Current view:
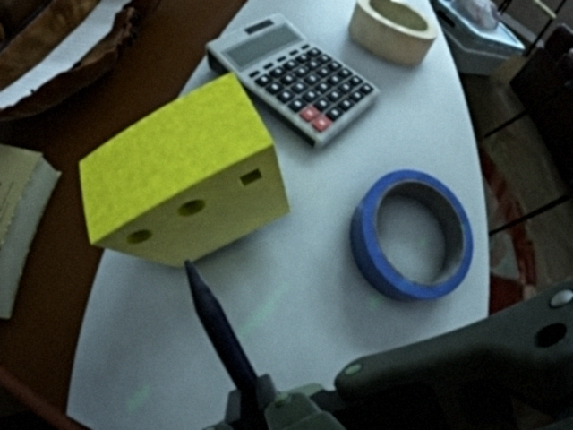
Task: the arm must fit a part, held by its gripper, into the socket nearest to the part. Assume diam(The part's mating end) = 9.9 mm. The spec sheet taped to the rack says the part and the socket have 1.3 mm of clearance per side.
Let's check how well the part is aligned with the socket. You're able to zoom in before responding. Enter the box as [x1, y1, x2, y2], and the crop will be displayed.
[70, 170, 280, 380]
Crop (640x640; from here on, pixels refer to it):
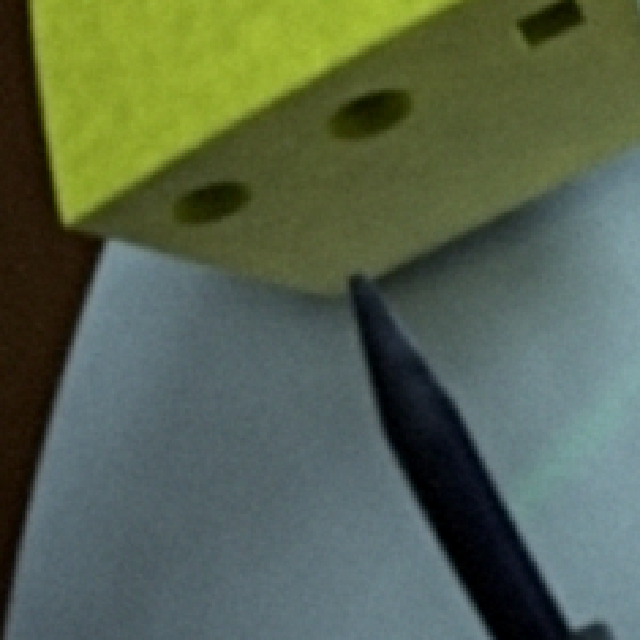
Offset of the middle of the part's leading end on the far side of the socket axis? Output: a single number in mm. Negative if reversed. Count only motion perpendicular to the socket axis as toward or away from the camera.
-0.8
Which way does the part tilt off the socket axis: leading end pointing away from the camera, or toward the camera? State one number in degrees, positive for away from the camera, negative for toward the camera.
-13.8
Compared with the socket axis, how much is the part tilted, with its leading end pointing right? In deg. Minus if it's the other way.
-1.4
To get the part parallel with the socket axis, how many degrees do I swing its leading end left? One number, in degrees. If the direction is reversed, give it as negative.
-1.4
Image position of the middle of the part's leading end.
[354, 274]
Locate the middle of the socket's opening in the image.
[370, 116]
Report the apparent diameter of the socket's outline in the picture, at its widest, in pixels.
95 px
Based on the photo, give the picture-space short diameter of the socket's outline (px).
42 px
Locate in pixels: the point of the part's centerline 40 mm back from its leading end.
[494, 566]
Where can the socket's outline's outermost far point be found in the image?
[375, 135]
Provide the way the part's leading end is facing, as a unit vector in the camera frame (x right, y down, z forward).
[-0.40, -0.91, 0.05]
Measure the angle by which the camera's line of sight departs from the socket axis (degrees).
64.3 deg
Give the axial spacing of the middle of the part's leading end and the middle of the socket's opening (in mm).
19.3 mm
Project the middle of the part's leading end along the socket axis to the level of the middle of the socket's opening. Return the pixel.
[306, 137]
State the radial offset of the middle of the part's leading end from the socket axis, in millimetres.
8.9 mm
